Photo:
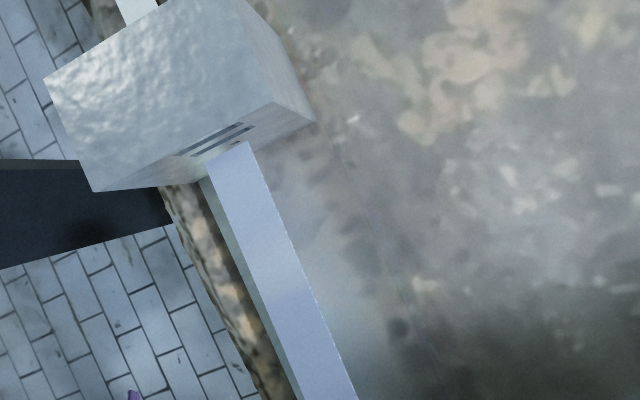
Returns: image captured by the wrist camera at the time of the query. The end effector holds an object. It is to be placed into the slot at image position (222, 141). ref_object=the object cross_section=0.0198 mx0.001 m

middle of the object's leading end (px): [225, 152]
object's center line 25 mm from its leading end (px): [252, 214]
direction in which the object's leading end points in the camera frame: [-0.39, -0.92, 0.00]
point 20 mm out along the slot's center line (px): [243, 189]
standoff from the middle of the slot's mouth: 5.6 mm
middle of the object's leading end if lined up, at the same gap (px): [228, 154]
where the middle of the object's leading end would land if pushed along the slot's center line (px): [219, 138]
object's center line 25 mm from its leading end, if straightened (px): [252, 214]

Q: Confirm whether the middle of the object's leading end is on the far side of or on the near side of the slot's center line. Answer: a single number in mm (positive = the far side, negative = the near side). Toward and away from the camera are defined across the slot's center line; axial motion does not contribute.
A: -6.8

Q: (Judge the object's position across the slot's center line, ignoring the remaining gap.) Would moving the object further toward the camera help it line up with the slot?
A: No

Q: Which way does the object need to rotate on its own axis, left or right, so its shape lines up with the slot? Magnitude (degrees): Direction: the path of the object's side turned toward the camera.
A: 4.8° right
